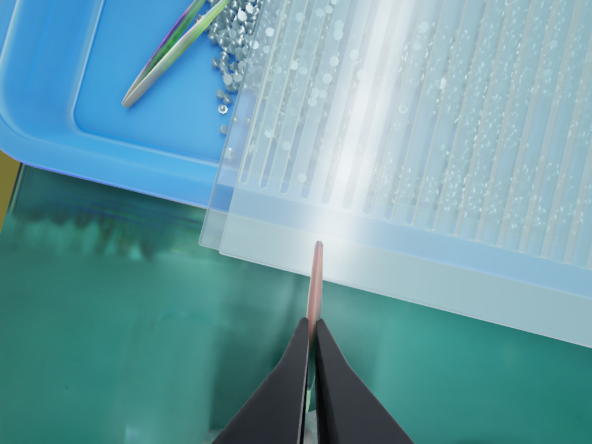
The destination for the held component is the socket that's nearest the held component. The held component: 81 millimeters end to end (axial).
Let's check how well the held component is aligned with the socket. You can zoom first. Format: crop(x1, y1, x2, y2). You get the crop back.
crop(240, 324, 360, 444)
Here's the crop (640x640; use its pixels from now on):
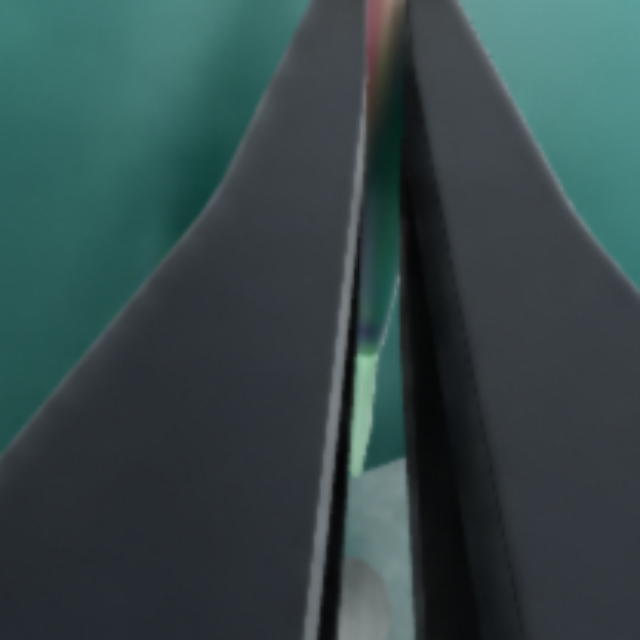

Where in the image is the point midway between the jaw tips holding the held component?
[383, 26]

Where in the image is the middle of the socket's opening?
[347, 606]

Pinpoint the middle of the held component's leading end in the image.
[355, 471]

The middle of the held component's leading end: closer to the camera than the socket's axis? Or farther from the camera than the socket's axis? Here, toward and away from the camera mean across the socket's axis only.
Farther

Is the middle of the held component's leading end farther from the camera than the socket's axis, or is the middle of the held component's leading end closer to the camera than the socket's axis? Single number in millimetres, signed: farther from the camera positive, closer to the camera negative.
3

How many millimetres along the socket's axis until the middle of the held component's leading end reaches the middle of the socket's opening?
12 mm

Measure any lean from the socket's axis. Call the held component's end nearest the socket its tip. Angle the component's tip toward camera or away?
away

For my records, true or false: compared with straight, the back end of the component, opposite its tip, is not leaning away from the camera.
False

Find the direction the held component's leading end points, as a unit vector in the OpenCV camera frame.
[-0.06, 0.99, 0.16]

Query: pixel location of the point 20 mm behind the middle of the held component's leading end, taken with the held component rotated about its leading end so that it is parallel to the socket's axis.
[369, 295]

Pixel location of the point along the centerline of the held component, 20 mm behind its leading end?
[370, 267]

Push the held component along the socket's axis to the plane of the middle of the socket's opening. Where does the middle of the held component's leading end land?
[347, 564]
